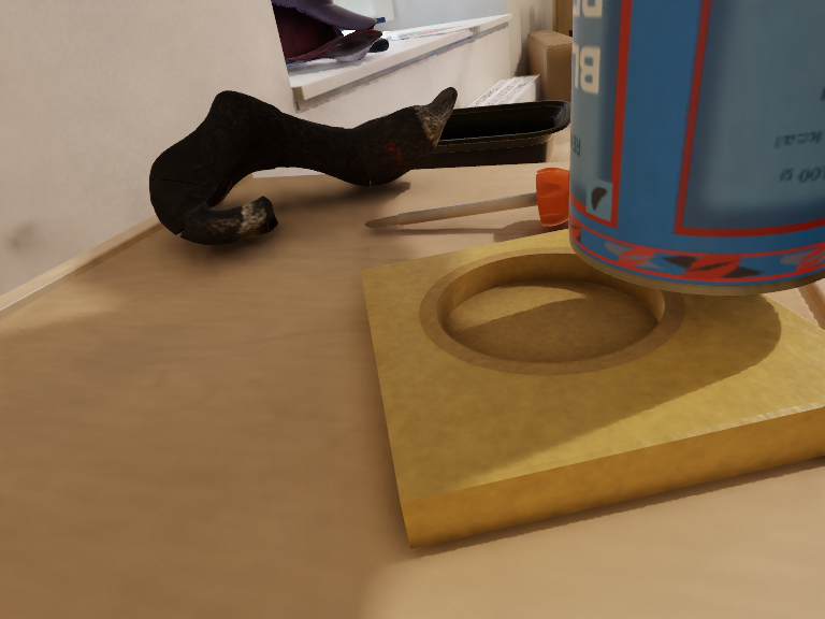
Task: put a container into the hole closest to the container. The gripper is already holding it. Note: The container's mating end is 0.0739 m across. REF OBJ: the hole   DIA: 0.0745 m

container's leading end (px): (695, 236)
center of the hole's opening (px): (544, 299)
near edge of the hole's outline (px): (528, 362)
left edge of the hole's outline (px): (440, 295)
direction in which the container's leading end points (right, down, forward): [0.13, 0.86, 0.50]
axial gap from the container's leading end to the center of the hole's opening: 20.3 mm
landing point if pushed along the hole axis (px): (688, 295)

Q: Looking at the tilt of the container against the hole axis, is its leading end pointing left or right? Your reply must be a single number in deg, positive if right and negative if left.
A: -1

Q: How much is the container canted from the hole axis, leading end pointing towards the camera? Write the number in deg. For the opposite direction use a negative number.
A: 0
